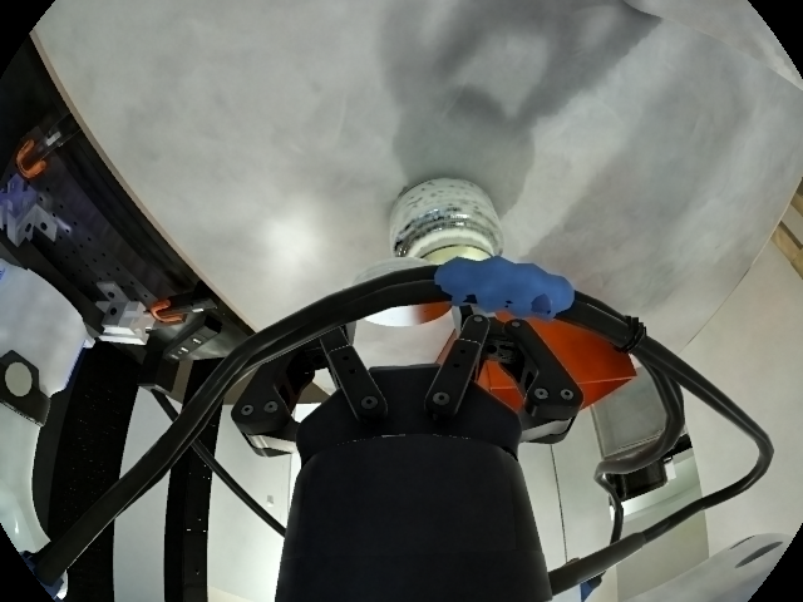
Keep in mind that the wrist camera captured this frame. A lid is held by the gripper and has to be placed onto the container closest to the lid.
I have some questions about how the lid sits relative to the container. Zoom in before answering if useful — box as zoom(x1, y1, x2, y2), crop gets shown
zoom(200, 50, 570, 420)
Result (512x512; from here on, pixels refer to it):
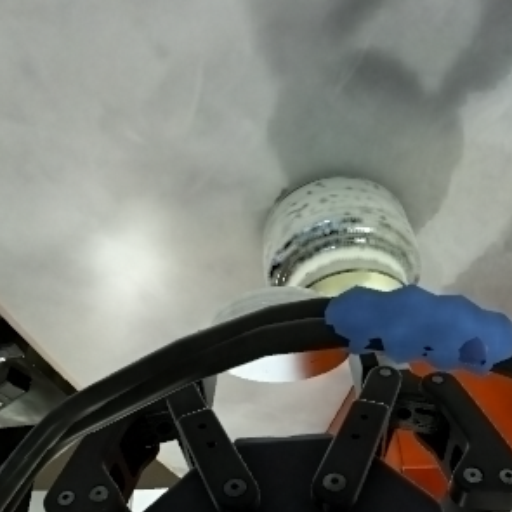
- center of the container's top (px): (351, 316)
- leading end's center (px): (280, 327)
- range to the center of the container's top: 20.2 cm
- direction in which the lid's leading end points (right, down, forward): [-0.04, -0.87, 0.49]
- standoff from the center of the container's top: 4.8 mm
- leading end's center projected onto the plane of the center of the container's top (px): (280, 319)

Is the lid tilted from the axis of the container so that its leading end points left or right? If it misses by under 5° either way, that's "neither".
neither

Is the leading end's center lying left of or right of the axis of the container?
left

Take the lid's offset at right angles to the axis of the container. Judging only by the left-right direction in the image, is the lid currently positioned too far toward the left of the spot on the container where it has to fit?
Yes

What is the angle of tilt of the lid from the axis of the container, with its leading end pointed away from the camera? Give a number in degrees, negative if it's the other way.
-8
